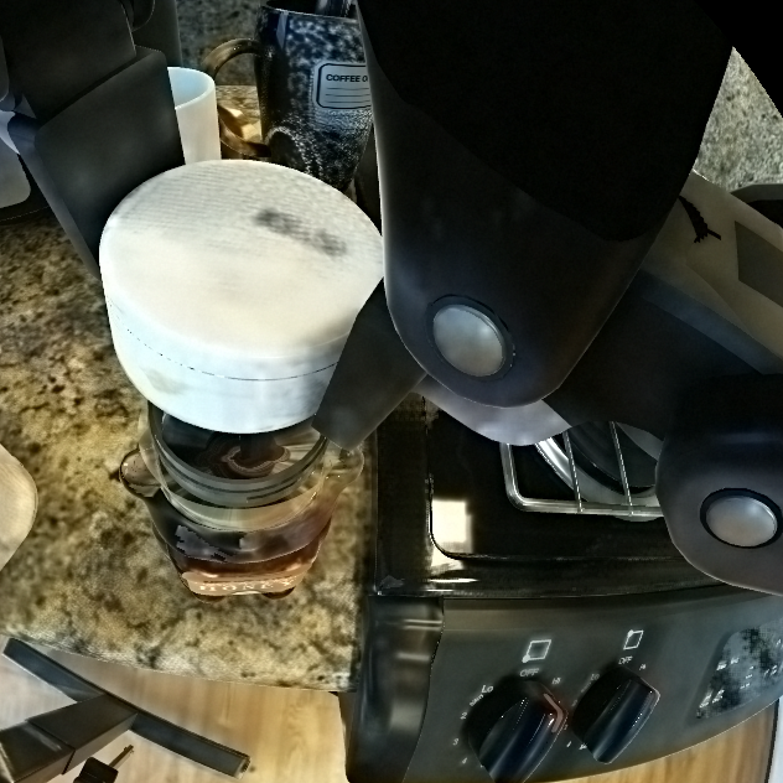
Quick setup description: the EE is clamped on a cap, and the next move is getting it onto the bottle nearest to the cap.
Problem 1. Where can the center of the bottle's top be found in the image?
(240, 395)
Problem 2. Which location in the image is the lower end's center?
(237, 320)
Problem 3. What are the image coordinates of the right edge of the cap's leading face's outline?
(355, 328)
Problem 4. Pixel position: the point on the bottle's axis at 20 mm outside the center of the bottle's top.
(239, 321)
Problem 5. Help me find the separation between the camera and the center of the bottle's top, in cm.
8.0 cm
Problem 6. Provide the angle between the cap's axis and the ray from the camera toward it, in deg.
38°
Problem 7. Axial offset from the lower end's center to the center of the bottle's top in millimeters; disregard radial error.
11.0 mm
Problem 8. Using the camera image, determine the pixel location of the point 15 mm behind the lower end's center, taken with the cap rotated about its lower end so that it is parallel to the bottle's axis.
(235, 251)
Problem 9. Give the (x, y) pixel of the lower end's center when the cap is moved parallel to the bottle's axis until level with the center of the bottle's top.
(238, 358)
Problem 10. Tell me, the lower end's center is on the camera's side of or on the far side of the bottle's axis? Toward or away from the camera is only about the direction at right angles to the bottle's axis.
far side
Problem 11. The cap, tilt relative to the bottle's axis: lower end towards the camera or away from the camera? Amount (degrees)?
away, 3°
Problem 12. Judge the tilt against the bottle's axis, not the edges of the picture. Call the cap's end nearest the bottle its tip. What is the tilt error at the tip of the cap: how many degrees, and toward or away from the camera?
3° away from the camera
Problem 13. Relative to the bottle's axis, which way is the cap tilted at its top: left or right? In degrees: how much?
right, 6°
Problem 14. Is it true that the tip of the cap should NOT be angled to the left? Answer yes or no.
yes
